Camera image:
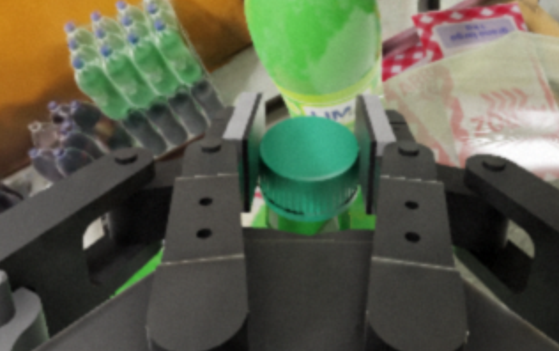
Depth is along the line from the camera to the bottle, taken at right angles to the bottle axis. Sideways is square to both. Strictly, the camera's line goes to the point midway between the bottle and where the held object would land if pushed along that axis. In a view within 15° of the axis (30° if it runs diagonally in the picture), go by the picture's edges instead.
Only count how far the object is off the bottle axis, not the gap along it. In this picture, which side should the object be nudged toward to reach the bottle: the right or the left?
It should be nudged toward the left.

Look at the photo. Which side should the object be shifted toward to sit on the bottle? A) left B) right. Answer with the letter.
A

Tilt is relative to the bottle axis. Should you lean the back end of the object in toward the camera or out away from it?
toward

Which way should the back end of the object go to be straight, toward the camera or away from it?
Toward the camera, by 13°.

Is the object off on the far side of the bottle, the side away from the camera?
No

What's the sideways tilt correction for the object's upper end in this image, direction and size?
Left, 18°
